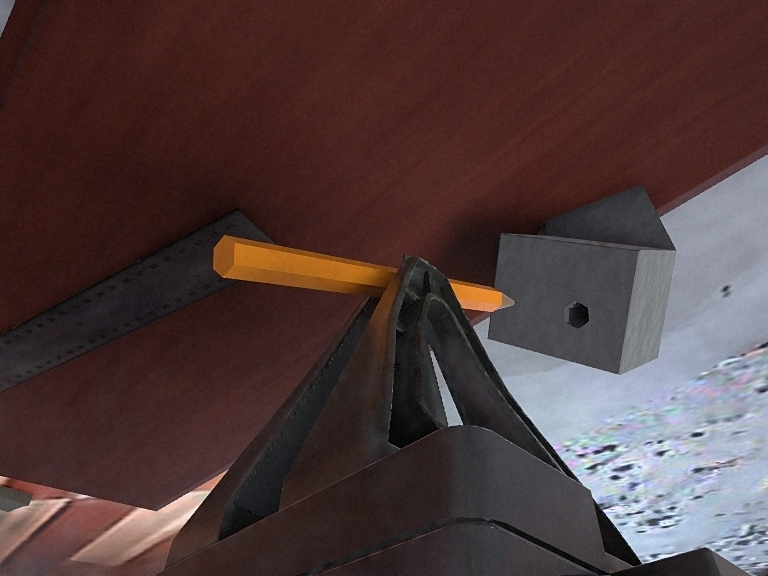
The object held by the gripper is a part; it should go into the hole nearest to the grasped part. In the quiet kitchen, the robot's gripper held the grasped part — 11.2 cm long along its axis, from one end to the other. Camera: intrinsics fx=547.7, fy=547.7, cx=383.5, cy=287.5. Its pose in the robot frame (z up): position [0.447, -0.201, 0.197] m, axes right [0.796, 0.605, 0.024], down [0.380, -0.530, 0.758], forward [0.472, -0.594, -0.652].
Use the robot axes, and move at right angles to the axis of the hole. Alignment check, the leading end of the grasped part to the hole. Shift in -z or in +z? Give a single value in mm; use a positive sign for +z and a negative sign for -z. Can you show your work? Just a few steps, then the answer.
Move down in the image ≈ 7.2 mm, along [0.46, -0.37, 0.81]
Move away from the camera ≈ -6.3 mm, along [-0.18, -0.93, -0.32]
z: 7.2 × 0.81 + -6.3 × -0.32 = 7.8 mm
Final answer: 7.8
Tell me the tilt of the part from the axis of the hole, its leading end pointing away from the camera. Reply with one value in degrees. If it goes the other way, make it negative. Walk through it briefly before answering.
Leading end at (518, 303)
50 mm back along its center line: (428, 289)
If it were straight, that would be at (424, 316)
The difference has a component of 7.1 px toward the camera
At about 2.95 px/mm, that's 7.1 / 2.95 = 2.4 mm
Its tail end leans asin(2.4 / 50) = 3° that way, so its leading end points away from the camera
Final answer: 3
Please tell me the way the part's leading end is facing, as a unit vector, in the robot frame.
[0.91, -0.10, -0.40]
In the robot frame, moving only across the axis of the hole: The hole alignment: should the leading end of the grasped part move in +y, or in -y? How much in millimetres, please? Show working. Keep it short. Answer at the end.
Move down in the image ≈ 7.2 mm, along [0.46, -0.37, 0.81]
Move away from the camera ≈ -6.3 mm, along [-0.18, -0.93, -0.32]
y: 7.2 × -0.37 + -6.3 × -0.93 = 3.2 mm
Final answer: +y, 3.2 mm
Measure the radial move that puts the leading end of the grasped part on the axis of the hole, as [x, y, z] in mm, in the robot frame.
[4.5, 3.2, 7.8]
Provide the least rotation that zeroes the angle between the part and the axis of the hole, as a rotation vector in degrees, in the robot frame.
[3, 6, 5]
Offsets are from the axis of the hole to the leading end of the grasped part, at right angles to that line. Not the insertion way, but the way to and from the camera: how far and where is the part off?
6.3 mm too far from the camera
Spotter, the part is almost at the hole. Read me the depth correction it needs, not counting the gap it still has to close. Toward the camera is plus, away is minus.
+6.3 mm
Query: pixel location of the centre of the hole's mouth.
(576, 315)
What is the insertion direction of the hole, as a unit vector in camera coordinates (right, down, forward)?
[0.68, -0.05, 0.73]
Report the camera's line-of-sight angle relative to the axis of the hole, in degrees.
24°
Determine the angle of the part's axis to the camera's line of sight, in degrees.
28°
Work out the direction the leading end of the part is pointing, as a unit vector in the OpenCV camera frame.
[0.66, 0.10, 0.75]
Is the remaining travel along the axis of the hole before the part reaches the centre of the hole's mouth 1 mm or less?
no
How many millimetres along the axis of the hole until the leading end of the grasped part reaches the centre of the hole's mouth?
28.7 mm
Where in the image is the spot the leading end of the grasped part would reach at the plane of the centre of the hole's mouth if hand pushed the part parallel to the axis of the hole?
(556, 298)
